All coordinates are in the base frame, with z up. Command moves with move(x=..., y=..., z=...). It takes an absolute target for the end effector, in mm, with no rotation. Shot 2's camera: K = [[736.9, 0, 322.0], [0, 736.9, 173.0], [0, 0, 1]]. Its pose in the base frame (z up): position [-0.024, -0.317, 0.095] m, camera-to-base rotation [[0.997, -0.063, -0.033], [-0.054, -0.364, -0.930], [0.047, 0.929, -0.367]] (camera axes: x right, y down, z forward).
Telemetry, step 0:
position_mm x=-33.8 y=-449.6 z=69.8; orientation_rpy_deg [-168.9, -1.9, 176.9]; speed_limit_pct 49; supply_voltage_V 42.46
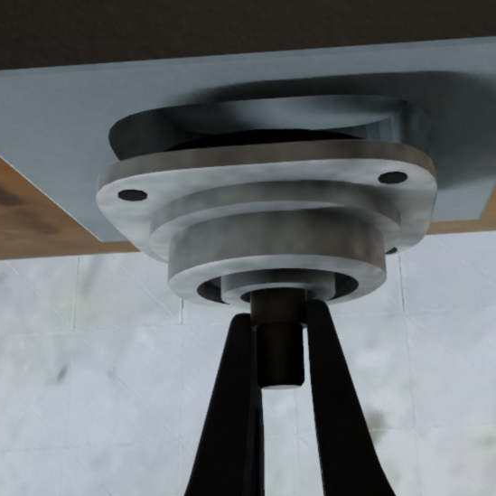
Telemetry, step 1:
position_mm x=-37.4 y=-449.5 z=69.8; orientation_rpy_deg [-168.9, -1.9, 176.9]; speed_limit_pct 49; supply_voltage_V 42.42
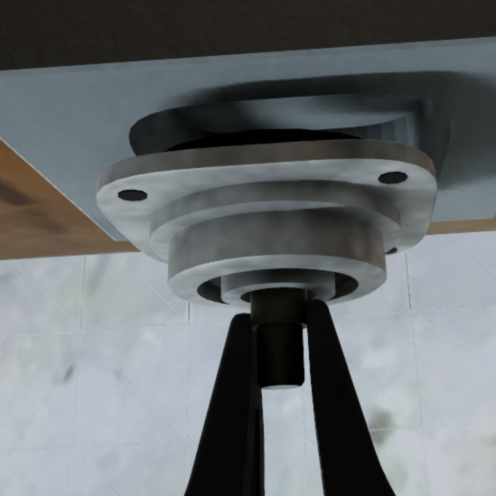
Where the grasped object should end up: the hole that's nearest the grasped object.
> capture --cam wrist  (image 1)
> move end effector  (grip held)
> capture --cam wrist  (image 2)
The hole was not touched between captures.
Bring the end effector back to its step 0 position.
move(x=-33.8, y=-449.6, z=69.8)
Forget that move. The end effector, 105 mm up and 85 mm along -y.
move(x=-37.4, y=-534.5, z=174.8)
